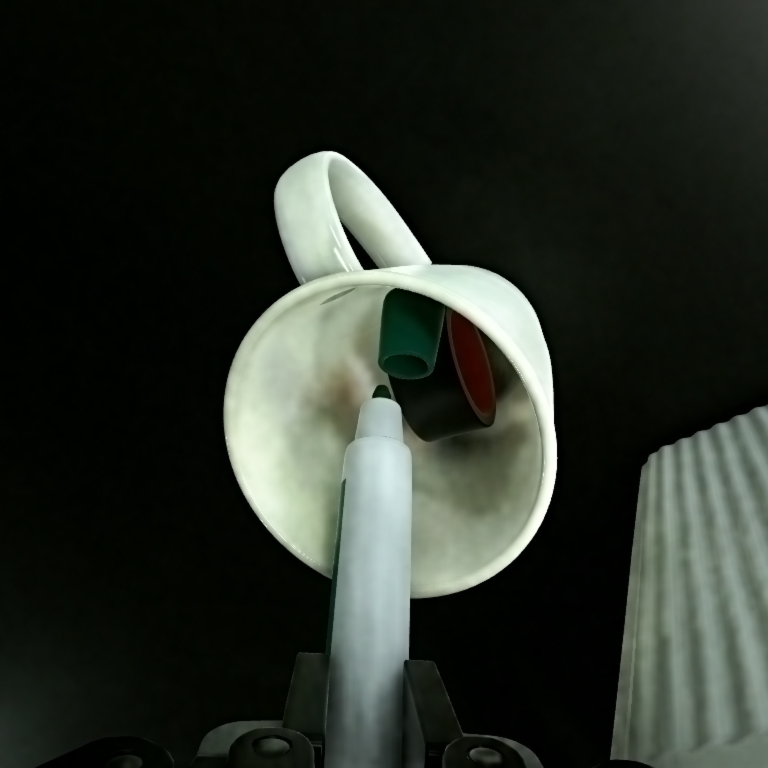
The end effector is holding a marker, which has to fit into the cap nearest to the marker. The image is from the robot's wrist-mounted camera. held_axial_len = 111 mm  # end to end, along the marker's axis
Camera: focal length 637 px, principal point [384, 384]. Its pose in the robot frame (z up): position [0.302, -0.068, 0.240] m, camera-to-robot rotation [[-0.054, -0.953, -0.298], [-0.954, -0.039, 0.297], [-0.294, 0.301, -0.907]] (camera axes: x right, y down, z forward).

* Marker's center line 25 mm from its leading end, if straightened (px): [366, 471]
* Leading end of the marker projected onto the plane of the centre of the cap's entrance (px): [387, 357]
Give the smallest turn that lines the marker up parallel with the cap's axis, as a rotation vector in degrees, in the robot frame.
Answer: [-6, -6, -6]
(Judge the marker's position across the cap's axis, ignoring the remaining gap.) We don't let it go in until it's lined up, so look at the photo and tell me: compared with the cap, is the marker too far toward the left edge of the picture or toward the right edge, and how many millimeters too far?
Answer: Toward the left edge, 5.6 mm
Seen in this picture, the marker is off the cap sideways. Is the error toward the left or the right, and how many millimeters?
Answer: Toward the left, 5.6 mm
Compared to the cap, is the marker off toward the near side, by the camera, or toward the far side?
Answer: Toward the near side, 3.2 mm.
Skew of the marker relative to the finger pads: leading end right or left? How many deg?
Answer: 1 deg right
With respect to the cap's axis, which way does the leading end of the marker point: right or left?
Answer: Left
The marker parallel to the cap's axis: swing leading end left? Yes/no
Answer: No
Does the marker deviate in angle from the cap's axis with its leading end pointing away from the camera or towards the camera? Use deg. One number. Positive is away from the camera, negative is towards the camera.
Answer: 9
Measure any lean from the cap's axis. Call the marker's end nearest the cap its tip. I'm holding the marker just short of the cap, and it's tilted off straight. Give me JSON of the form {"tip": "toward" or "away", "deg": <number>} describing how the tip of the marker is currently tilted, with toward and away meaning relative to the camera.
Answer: {"tip": "away", "deg": 9}
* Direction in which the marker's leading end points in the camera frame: [0.04, -0.80, 0.59]
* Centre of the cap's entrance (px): [405, 366]
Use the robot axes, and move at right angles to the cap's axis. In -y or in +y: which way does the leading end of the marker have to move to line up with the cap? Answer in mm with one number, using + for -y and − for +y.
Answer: 4.3
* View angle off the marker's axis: 54 deg
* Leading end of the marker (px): [382, 387]
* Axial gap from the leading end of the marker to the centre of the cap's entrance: 9.8 mm
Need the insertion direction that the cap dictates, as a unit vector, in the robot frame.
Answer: [0.68, 0.02, -0.73]
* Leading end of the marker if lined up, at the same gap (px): [400, 396]
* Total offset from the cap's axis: 6.4 mm
